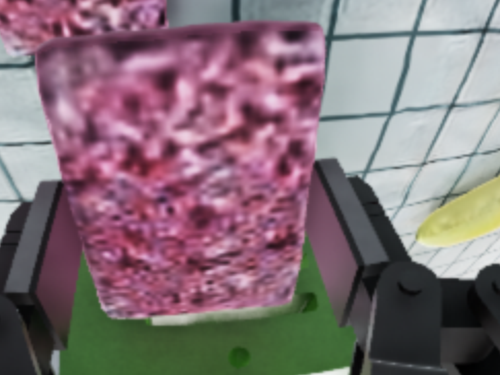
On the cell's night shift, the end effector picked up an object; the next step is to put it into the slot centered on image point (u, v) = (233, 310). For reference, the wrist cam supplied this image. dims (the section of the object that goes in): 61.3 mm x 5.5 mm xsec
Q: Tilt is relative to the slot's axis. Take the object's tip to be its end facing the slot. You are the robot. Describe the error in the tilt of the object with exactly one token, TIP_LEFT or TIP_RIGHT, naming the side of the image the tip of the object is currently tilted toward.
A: TIP_RIGHT

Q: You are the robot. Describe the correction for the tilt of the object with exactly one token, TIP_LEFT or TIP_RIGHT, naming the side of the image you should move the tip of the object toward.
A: TIP_LEFT

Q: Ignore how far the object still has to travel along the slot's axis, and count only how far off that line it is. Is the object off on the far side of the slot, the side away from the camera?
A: No

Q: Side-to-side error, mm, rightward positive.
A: -11.2 mm

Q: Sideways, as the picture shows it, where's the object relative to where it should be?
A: Too far left

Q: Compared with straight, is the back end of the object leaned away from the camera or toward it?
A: Away from the camera

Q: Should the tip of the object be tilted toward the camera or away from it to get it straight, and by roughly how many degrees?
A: Away from the camera, 14°
